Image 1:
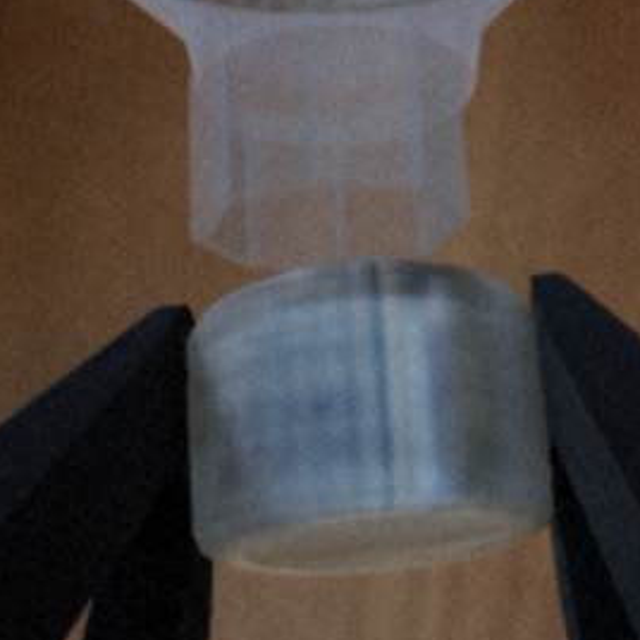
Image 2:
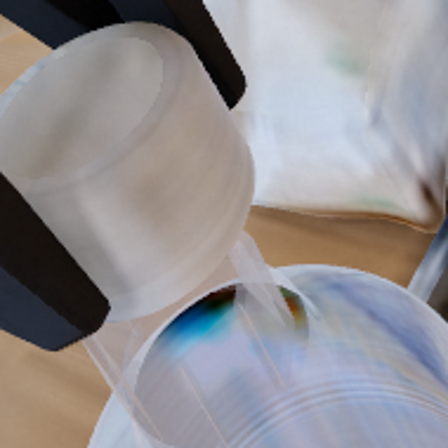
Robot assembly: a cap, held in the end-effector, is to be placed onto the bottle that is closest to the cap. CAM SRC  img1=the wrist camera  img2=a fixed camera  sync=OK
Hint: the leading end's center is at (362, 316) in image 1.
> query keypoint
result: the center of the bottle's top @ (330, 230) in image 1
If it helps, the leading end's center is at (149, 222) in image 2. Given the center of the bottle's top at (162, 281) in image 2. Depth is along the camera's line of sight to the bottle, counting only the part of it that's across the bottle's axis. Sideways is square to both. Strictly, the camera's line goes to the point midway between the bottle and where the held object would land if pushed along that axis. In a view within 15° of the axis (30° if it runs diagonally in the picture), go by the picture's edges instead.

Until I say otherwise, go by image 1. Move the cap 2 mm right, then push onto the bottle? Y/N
No. That move goes the wrong way. Swing the cap's tail end 4 degrees away from the camera, pivoting on its leading end. Shift the cap 2 mm left. Then slide it straight on.
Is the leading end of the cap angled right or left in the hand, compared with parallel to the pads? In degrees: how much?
1 degree left
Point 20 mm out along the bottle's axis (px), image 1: (341, 461)
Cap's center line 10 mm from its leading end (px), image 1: (370, 430)
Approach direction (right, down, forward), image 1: [-0.08, -0.94, 0.33]
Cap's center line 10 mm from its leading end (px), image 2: (113, 161)
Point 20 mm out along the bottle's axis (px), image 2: (96, 166)
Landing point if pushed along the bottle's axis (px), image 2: (174, 265)
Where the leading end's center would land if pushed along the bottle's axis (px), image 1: (358, 229)
